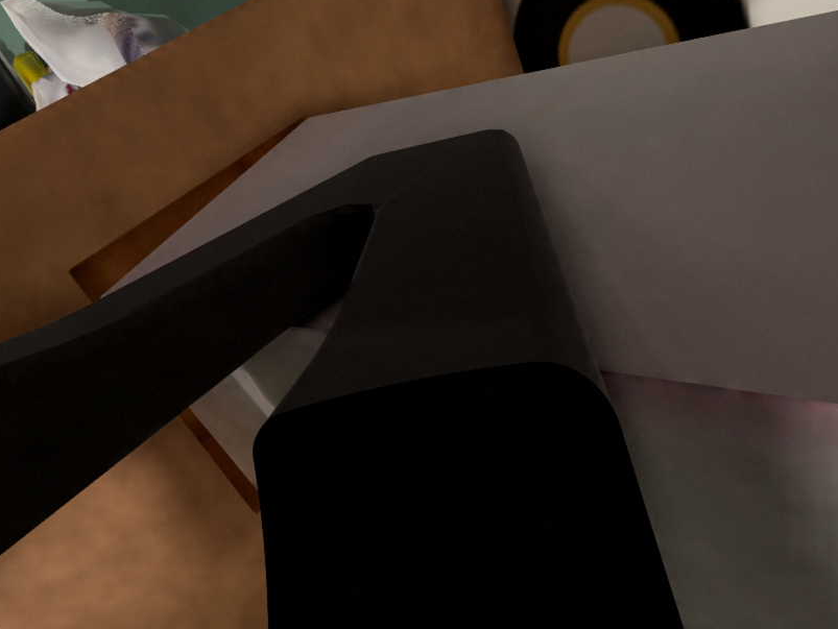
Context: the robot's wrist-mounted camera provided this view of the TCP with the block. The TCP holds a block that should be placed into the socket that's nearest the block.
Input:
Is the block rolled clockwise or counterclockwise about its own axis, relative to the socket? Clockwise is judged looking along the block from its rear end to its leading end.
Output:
counterclockwise
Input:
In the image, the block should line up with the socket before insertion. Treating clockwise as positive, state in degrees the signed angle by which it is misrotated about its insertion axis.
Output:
-3°
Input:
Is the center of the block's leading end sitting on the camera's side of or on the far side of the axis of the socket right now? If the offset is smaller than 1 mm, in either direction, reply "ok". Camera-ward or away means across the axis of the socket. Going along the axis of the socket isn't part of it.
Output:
ok
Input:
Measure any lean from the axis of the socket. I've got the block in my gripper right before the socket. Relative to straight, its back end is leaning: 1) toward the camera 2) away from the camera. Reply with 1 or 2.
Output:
2
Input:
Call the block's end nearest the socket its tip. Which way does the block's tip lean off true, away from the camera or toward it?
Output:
Toward
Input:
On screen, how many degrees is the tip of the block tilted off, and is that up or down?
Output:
8°, down
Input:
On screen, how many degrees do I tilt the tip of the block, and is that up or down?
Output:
8°, up
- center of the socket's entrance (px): (280, 319)
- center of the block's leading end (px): (302, 329)
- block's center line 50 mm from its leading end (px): (668, 366)
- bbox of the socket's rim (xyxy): [67, 114, 423, 514]
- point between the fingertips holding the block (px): (513, 356)
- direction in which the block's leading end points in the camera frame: [-0.71, -0.05, 0.70]
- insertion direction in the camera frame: [-0.55, -0.14, 0.82]
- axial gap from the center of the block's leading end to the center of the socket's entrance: 0.007 m
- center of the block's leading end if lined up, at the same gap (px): (302, 326)
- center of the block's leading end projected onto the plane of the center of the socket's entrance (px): (280, 322)
